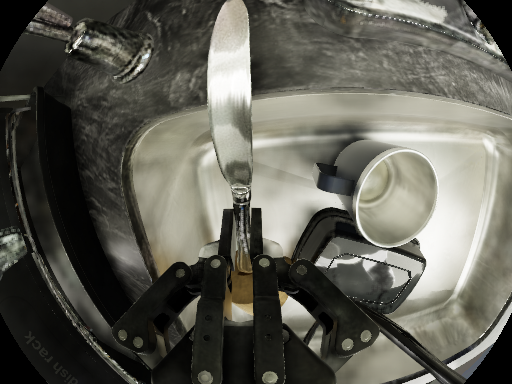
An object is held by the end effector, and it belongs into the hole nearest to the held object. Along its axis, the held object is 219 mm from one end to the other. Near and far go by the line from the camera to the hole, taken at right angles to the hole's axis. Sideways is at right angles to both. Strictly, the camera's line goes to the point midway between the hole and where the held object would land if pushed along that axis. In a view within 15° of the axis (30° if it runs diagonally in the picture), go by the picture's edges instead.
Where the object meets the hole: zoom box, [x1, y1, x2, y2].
[170, 200, 280, 310]
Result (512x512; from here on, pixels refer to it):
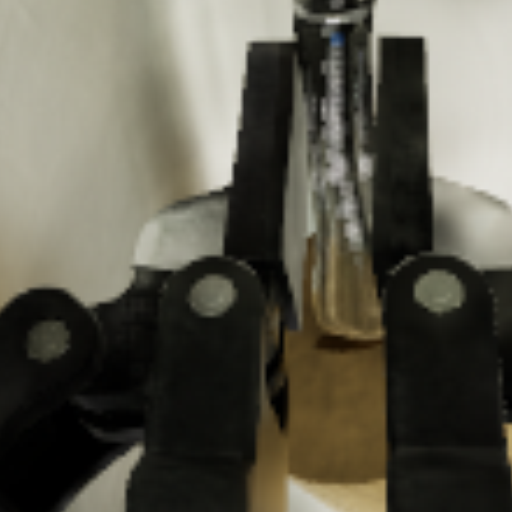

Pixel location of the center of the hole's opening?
(358,337)

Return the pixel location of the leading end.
(368,336)

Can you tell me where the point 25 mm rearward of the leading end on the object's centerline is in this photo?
(361,289)

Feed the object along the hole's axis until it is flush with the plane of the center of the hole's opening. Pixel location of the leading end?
(370,340)

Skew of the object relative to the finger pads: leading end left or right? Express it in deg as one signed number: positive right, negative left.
+0.3

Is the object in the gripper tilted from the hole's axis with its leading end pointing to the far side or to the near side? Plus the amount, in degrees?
Far side, 15.7 deg

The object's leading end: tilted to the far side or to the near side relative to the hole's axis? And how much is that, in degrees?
Far side, 15.7 deg

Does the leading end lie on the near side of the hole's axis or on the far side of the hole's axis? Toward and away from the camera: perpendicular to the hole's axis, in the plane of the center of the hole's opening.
Near side

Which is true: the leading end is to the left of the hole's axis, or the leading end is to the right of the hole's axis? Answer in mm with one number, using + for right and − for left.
+1.8

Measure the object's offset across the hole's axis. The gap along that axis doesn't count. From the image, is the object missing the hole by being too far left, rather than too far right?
No

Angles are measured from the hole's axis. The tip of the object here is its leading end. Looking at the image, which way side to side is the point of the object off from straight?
Left

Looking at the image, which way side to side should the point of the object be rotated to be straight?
Right
